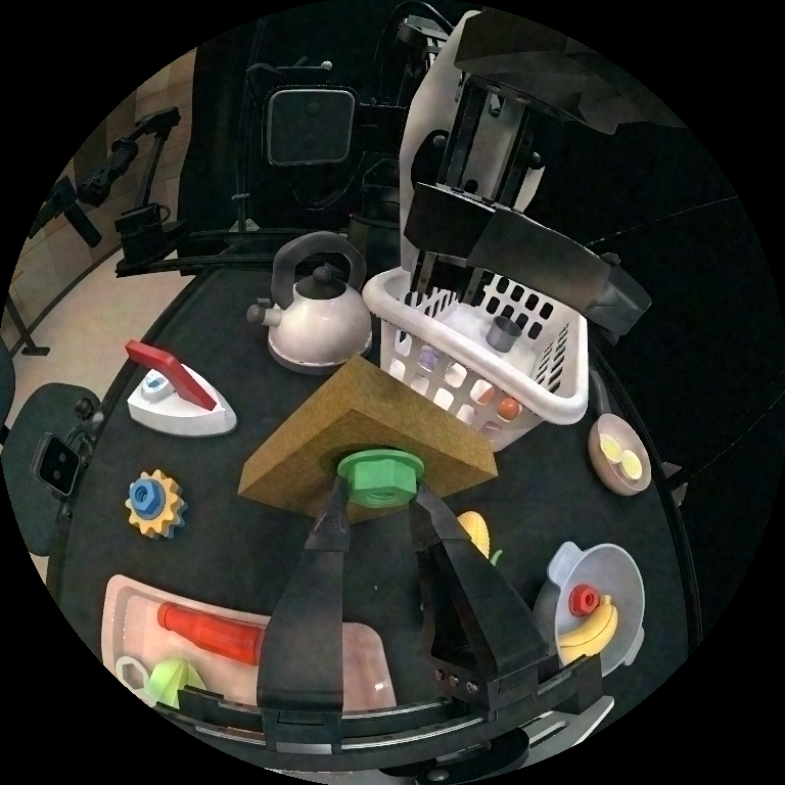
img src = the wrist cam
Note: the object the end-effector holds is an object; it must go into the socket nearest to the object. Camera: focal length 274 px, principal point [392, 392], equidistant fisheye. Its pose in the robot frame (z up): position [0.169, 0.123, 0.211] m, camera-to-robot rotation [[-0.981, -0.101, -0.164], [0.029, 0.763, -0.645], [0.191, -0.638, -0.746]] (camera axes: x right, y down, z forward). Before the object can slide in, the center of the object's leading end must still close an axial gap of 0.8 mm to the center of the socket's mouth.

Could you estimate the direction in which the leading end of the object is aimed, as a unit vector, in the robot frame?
[0.02, -1.00, -0.02]

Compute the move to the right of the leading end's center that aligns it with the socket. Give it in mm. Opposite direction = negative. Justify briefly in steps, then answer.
Leading end at [380, 469], socket at [367, 466]
Gap along the axis ≈ 0.8 mm
Pushed straight in, it lands at [380, 467]
Its miss has a component of 13.6 px to the right
Scale that way ≈ 2.49 px/mm
Offset = 13.6 / 2.49 = 5.5 mm
Final answer: -5.5

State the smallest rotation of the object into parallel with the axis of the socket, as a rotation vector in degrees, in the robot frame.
[-1, 0, -1]

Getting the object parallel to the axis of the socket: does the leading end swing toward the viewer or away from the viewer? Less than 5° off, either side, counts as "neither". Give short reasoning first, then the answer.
If it were straight, the object would be seen about 66° from end-on
It's seen about 65° from end-on
Its back end leans 66 - 65 = 1° toward the viewer, so its leading end points away from the viewer
Final answer: neither

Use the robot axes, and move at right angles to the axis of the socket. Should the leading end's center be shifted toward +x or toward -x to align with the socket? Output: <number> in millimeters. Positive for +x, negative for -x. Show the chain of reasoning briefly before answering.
Move to the right ≈ -5.4 mm, along [-0.99, 0.00, 0.13]
Move away from the viewer ≈ -0.6 mm, along [-0.13, 0.00, -0.99]
x: -5.4 × -0.99 + -0.6 × -0.13 = 5.4 mm
Final answer: 5.4

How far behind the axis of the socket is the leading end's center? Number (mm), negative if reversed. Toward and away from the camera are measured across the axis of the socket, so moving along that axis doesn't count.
0.6

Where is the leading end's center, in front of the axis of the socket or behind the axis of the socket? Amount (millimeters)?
0.6 mm behind
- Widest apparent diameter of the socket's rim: 97 px
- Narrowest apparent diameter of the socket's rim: 41 px
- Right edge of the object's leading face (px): [423, 468]
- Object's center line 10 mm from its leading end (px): [381, 492]
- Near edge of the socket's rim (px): [366, 443]
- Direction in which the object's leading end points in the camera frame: [-0.05, -0.75, 0.66]
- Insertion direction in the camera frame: [-0.03, -0.76, 0.65]
